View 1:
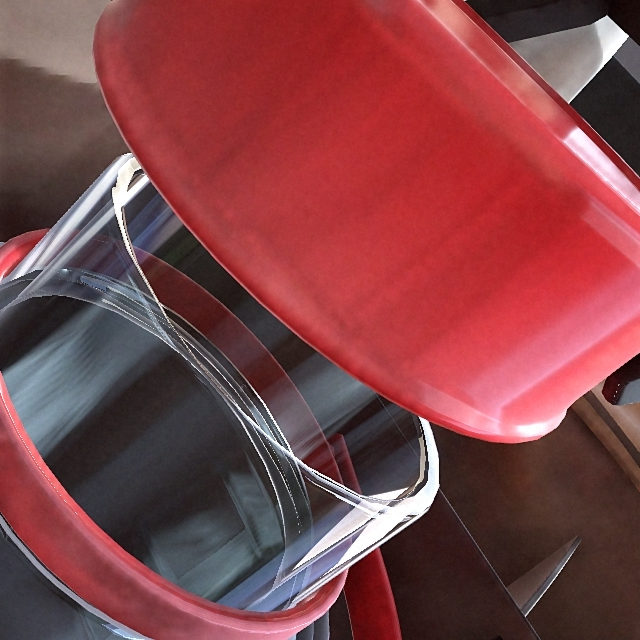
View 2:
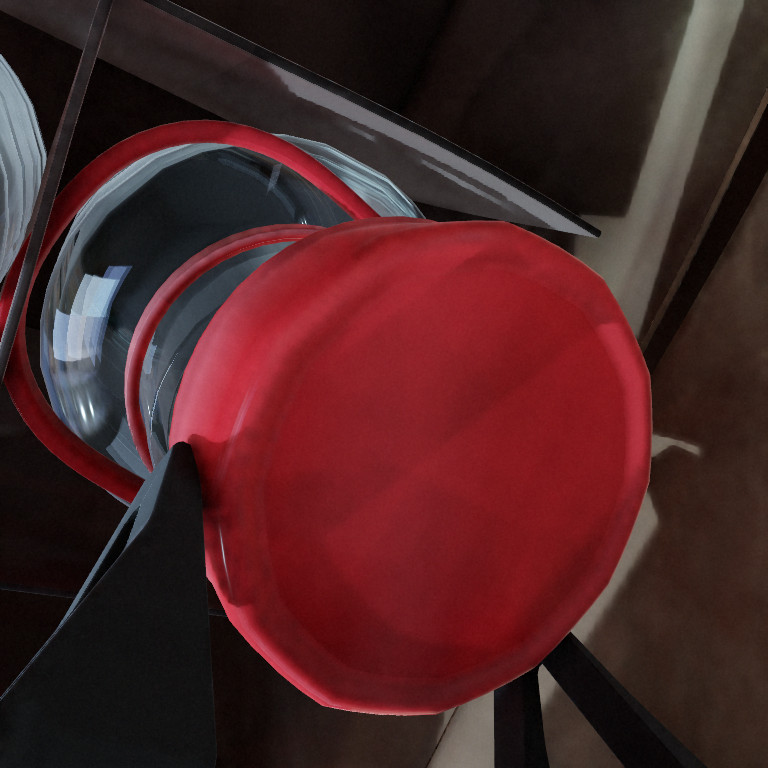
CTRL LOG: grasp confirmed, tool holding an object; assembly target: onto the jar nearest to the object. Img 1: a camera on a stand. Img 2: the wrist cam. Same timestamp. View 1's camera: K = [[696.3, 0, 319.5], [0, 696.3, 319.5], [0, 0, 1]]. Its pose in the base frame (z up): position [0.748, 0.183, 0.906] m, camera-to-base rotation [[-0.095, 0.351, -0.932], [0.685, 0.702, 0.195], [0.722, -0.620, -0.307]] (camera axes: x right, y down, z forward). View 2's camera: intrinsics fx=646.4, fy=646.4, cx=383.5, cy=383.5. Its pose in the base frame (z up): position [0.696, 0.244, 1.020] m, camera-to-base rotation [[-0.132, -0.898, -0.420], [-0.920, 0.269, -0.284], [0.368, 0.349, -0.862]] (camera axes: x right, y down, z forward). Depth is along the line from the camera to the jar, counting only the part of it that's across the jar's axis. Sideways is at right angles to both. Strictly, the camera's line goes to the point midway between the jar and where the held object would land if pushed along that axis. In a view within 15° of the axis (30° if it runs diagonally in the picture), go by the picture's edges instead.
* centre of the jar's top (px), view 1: [295, 316]
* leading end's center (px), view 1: [356, 203]
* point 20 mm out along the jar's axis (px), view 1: [362, 257]
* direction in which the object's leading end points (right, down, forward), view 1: [-0.62, 0.63, 0.46]
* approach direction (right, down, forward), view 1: [-0.72, 0.62, 0.31]
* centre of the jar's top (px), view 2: [327, 432]
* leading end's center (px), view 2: [392, 438]
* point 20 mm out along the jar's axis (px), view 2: [349, 463]
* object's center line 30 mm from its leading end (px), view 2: [456, 475]
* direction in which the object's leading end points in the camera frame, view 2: [-0.44, -0.19, 0.88]
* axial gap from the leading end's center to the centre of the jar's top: 28.2 mm
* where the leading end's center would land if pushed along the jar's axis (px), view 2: [356, 398]
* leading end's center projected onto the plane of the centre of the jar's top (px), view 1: [255, 295]

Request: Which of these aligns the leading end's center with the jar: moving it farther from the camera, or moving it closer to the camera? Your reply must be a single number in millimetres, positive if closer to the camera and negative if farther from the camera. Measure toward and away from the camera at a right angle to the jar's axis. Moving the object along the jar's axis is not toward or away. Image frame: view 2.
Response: -3.1

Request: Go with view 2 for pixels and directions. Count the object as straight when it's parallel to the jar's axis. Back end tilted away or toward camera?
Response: toward

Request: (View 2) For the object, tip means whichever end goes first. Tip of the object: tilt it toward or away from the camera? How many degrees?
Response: Toward, 4.9°

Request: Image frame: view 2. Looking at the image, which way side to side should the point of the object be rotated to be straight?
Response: Right

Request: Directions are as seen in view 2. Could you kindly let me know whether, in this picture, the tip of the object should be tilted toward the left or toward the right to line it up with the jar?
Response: The tip should be tilted toward the right.
